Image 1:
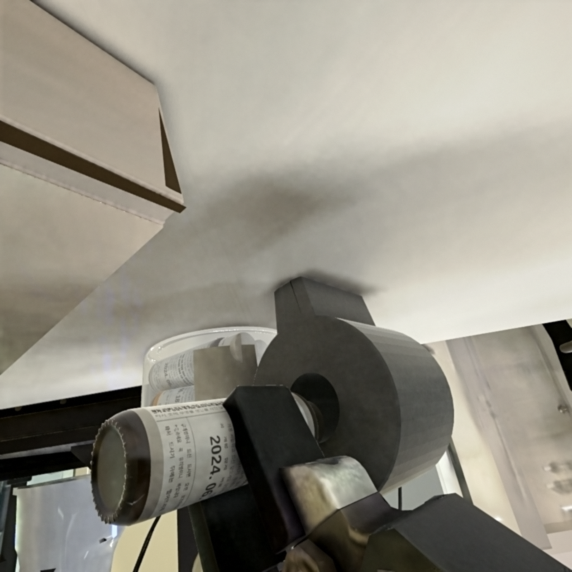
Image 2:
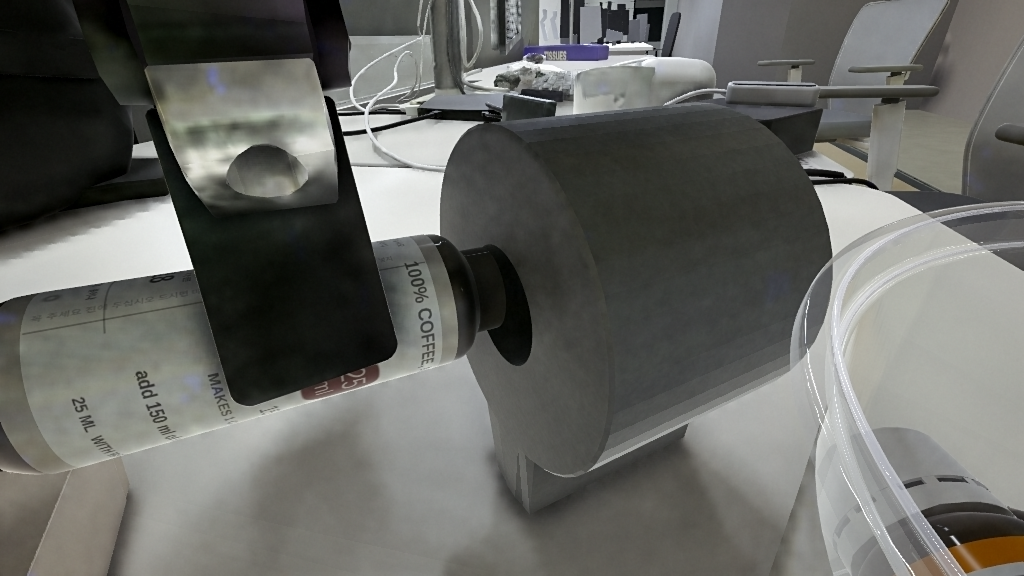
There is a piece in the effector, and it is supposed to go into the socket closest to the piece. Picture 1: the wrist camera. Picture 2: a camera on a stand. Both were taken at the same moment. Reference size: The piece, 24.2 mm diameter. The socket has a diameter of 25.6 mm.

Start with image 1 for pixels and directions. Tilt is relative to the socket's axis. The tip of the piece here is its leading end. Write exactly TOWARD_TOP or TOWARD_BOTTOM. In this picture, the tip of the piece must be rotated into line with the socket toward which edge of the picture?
TOWARD_BOTTOM
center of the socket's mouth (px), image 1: (311,406)
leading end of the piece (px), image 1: (306,423)
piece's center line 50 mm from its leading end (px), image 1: (187,450)
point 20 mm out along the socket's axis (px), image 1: (274,410)
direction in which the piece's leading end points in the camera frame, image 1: [0.67, 0.15, 0.72]
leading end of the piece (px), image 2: (487,287)
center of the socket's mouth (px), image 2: (500,305)
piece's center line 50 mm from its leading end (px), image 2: (184,353)
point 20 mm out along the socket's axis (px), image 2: (405,332)
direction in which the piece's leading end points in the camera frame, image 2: [0.88, -0.20, 0.43]
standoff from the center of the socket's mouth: 3 mm
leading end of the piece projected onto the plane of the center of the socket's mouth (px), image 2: (502,283)
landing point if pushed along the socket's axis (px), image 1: (312,422)

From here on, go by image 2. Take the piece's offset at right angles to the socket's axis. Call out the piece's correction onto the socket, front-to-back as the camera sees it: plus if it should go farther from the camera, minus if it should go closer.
+4 mm
